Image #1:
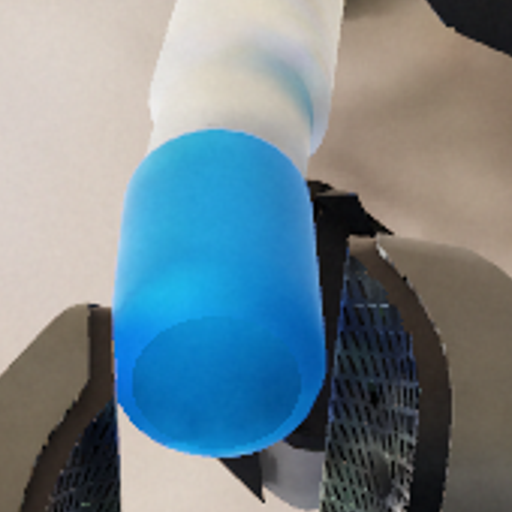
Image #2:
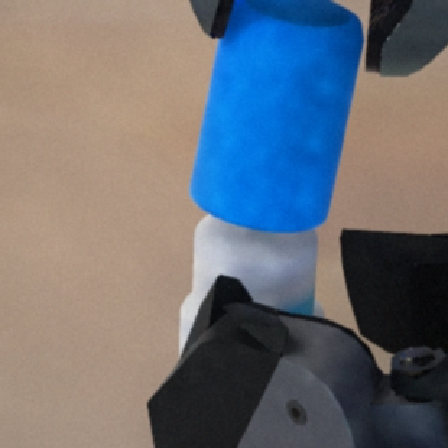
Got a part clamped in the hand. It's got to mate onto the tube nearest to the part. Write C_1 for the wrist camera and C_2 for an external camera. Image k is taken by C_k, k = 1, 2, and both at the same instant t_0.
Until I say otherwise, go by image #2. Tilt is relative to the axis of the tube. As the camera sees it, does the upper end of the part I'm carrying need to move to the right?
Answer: No
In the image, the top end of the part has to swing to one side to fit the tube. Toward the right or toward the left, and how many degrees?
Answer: Toward the left, 8°
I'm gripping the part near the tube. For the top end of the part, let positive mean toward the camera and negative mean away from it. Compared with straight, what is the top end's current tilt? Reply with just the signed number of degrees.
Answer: -8
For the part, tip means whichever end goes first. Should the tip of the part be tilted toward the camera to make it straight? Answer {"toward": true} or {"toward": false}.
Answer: {"toward": false}
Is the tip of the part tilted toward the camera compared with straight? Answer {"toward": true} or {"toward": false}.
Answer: {"toward": true}
